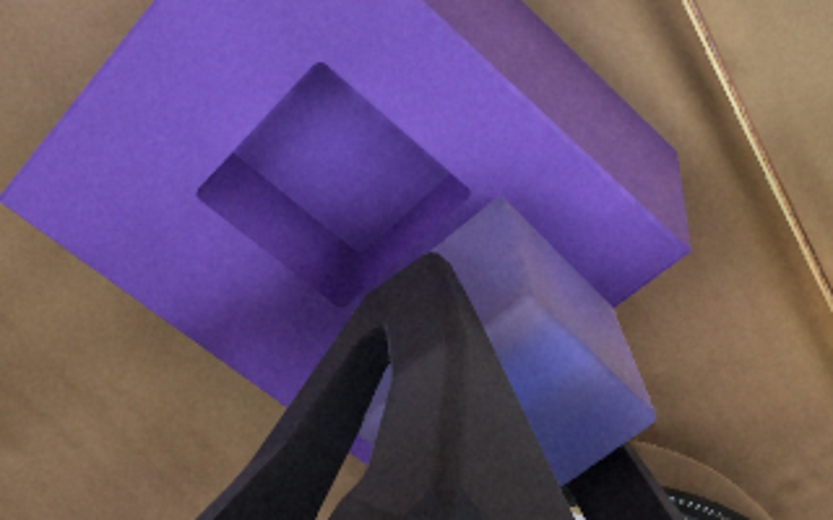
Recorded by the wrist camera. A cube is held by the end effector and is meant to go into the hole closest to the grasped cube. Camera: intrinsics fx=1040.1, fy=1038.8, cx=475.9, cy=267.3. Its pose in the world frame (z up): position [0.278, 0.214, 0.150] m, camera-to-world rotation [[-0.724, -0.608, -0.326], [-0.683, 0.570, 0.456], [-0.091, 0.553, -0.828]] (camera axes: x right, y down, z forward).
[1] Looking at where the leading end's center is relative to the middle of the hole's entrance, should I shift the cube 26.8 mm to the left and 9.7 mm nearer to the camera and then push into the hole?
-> Not yet. Swing the cube's back end 11 deg to the left and 5 deg further from the camera, pivoting on its leading end. Turn it 6 deg anticlockwise, as seen from its back end. Then make that move, and guide it straight in.

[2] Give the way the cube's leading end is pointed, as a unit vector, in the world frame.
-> [0.12, 0.17, -0.98]

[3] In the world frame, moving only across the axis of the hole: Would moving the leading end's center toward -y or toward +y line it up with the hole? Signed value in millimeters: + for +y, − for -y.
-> 4.4

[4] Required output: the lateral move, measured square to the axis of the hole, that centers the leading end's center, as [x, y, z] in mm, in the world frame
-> [28.2, 4.4, 0.0]

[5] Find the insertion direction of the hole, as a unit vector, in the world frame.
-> [0.00, 0.00, -1.00]

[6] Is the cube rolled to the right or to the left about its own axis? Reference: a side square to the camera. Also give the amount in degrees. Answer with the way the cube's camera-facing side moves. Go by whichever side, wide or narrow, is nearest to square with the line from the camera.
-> 30 deg left

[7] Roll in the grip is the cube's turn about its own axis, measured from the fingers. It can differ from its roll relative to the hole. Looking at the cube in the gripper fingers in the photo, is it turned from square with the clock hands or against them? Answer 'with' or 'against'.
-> with

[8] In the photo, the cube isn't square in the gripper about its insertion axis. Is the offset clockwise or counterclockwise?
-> Clockwise

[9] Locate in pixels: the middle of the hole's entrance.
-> x=331, y=194

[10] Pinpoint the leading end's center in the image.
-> x=484, y=310

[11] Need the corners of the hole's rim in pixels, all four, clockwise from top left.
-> x=319, y=58, x=474, y=193, x=341, y=310, x=192, y=194

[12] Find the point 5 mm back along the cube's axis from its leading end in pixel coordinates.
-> x=488, y=329

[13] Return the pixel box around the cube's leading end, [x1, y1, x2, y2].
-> [349, 191, 614, 414]

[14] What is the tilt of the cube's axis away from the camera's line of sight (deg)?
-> 35

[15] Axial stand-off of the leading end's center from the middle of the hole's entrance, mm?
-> 5.4 mm

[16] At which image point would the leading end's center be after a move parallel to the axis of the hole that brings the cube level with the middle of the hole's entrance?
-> x=487, y=290
